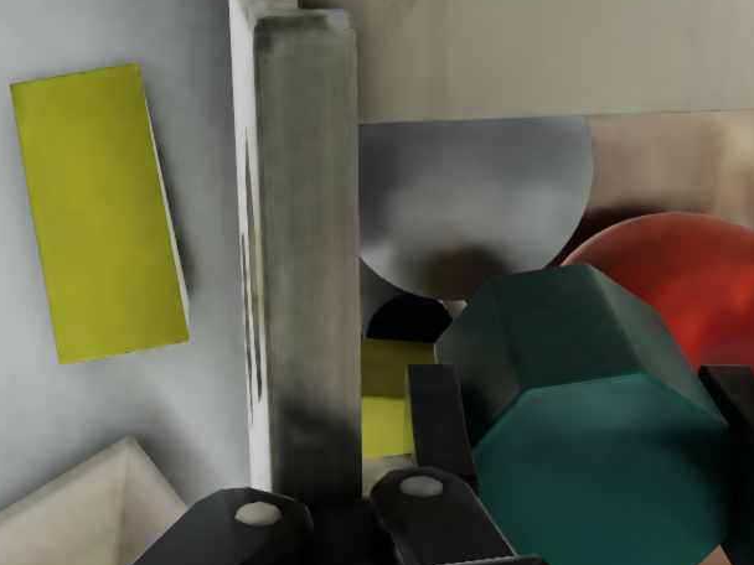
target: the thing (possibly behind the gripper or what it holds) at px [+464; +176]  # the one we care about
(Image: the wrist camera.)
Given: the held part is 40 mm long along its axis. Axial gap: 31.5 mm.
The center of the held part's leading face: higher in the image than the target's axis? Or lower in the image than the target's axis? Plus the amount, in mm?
lower, 26.6 mm
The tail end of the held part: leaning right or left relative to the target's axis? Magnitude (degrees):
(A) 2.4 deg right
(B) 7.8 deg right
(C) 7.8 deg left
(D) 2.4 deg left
C
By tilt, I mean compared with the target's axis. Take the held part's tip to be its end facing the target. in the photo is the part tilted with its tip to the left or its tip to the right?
right
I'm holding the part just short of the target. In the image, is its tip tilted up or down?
Up
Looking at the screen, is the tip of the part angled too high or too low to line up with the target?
Too high
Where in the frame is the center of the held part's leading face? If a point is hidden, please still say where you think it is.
(549, 367)
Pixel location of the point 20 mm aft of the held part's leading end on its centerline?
(569, 425)
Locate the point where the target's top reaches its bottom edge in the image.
(459, 302)
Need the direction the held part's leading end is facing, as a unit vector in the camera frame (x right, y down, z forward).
[0.03, -0.36, 0.93]
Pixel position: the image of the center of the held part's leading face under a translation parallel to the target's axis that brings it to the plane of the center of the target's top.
(502, 305)
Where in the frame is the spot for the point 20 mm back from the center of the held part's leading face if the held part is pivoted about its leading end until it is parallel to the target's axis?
(587, 418)
